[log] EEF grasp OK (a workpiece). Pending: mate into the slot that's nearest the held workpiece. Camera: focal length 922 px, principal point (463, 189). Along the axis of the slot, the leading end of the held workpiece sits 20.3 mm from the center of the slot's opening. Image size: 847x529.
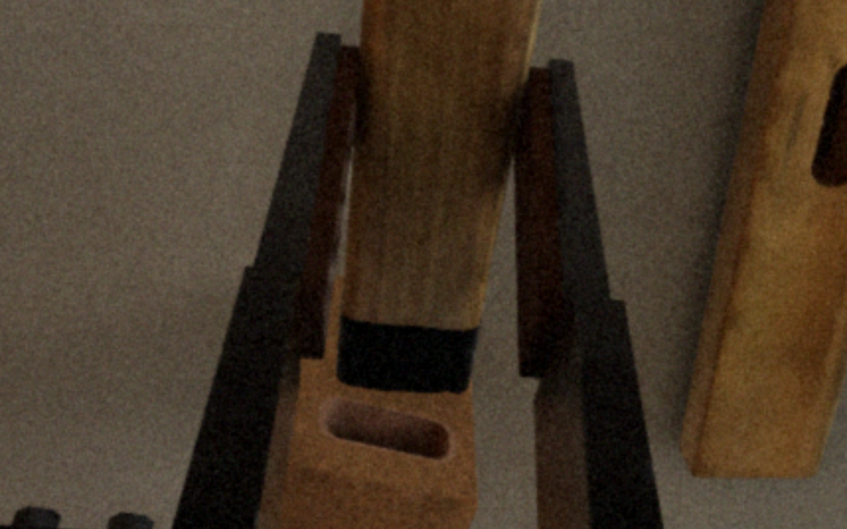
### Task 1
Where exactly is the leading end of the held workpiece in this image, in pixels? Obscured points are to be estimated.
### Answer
(403, 374)
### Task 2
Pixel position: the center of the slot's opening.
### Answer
(388, 428)
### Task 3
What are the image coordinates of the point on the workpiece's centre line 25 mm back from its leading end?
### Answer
(415, 282)
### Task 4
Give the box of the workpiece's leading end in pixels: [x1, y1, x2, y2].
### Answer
[335, 351, 469, 398]
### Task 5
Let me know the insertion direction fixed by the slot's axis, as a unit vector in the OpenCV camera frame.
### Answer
[-0.31, 0.84, 0.45]
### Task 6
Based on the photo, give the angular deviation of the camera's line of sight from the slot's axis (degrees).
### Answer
48
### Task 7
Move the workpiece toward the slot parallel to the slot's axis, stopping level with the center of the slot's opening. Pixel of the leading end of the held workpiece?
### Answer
(375, 447)
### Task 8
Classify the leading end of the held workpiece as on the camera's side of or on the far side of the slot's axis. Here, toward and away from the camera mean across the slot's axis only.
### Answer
Camera's side
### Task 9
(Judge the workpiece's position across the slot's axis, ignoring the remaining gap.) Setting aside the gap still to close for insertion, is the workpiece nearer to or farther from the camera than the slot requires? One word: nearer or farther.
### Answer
nearer
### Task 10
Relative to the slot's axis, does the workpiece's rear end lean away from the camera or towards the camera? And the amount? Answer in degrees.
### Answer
10° towards
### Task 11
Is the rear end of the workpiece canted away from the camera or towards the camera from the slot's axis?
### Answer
Towards
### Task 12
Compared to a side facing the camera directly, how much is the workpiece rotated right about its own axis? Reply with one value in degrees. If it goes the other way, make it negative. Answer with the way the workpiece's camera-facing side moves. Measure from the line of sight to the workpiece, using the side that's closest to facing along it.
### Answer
4
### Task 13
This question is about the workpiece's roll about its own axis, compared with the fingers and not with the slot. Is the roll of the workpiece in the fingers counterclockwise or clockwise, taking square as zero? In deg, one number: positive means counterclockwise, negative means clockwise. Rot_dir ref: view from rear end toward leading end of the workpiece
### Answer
0
